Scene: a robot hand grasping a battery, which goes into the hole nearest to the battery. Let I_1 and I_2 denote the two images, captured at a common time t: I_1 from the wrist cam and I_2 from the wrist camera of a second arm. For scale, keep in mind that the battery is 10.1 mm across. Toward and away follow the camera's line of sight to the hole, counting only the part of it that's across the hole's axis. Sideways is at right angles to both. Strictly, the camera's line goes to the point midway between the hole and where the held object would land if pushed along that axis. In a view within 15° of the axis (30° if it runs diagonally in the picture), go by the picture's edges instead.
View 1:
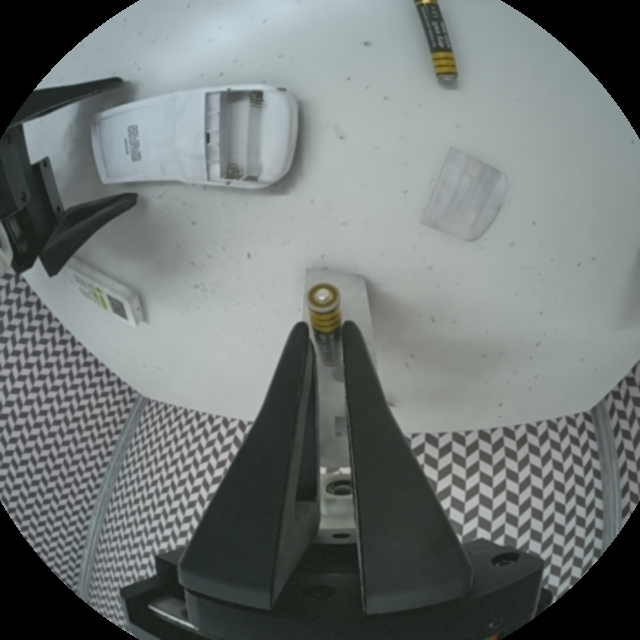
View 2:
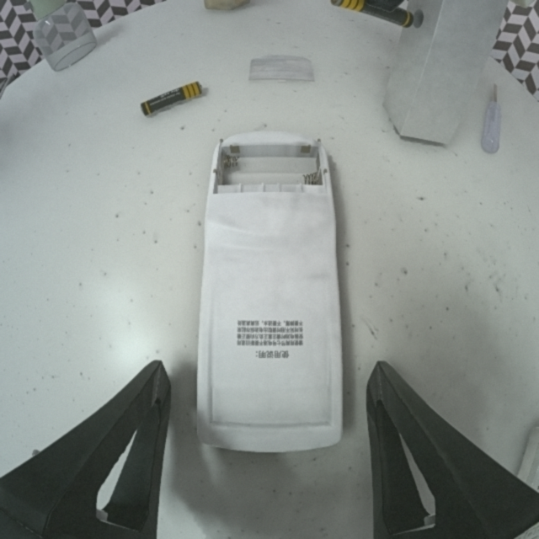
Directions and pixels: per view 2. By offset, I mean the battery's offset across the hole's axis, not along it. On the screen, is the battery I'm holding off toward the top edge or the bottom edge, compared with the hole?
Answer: bottom
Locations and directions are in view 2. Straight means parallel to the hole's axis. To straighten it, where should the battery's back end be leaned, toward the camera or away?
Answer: It should be leaned away from the camera.
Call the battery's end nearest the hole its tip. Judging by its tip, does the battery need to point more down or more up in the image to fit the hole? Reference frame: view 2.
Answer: up
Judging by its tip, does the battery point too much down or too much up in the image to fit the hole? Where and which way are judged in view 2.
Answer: down
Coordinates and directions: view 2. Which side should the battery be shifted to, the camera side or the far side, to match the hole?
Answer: The far side, 6.9 mm.
